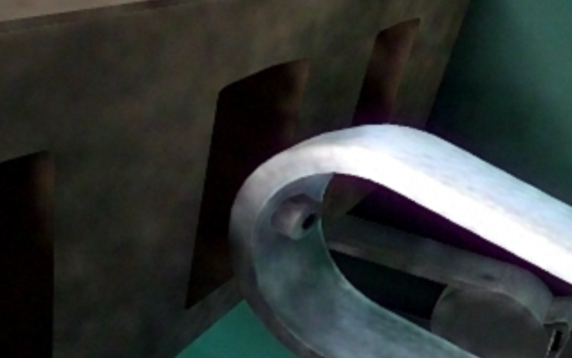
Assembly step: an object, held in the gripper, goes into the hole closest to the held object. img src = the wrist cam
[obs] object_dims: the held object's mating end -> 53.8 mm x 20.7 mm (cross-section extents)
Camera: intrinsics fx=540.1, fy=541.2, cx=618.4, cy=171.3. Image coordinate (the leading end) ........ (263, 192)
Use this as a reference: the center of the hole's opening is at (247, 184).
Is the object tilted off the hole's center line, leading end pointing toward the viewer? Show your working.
If it were straight, the object would be seen about 67° from end-on
It's seen about 63° from end-on
Its tail end leans 67 - 63 = 4° toward the viewer, so its leading end points away from the viewer
Final answer: no
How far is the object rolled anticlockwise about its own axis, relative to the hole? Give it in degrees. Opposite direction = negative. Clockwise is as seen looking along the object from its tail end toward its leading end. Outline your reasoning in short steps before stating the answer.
Across its leading end, its midline runs from (254, 224) to (273, 158)
Matched to the hole, that would run from (257, 222) to (269, 159)
So it's rolled about 6° clockwise
Final answer: -6
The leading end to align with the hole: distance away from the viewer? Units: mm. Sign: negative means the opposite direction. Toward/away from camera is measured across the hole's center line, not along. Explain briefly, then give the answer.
Leading end at (263, 192), hole at (247, 184)
Gap along the axis ≈ 4.4 mm
Pushed straight in, it lands at (244, 182)
Its miss has a component of 4.3 px toward the viewer
Scale that way ≈ 2.29 px/mm
Offset = 4.3 / 2.29 = 1.9 mm
Final answer: +1.9
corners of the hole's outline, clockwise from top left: (219, 83), (313, 51), (266, 251), (183, 315)
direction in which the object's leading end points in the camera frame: [-0.88, -0.47, -0.01]
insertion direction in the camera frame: [-0.89, -0.45, -0.09]
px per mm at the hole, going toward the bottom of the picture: 5.0
